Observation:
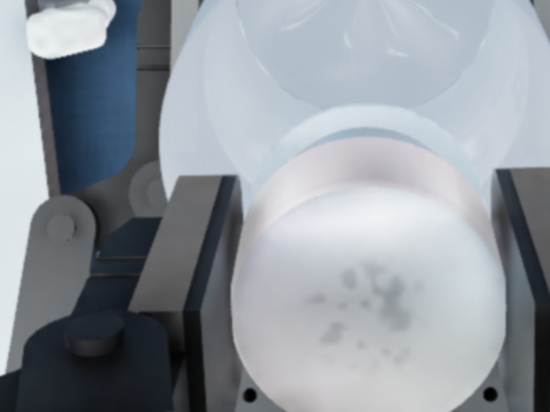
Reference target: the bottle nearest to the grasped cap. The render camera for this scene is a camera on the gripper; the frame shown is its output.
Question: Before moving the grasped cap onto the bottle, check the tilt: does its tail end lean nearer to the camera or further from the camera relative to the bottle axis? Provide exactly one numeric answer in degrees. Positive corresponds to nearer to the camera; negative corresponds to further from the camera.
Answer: 0
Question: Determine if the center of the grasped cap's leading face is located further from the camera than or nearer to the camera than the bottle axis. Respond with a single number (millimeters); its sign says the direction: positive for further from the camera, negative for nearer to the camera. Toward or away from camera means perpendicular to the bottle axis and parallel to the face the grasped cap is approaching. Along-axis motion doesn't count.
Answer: -2.8
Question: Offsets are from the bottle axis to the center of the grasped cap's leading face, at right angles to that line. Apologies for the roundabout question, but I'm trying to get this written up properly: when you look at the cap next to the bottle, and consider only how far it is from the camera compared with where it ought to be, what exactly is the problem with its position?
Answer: It's too close to the camera
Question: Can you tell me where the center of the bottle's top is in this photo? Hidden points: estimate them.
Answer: (366, 218)
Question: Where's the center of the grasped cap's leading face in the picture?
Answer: (366, 257)
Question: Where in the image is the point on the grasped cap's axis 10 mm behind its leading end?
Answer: (368, 295)
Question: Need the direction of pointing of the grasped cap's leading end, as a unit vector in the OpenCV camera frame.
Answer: [0.02, -0.29, 0.96]
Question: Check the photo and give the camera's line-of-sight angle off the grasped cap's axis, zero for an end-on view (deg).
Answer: 24
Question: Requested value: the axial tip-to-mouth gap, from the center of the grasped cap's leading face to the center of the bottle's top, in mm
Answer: 17.9
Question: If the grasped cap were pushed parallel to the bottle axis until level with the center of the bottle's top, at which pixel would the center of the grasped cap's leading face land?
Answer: (366, 198)
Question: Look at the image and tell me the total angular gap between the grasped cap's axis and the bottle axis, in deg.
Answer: 1
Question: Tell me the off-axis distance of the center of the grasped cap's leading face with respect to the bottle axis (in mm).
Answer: 2.8
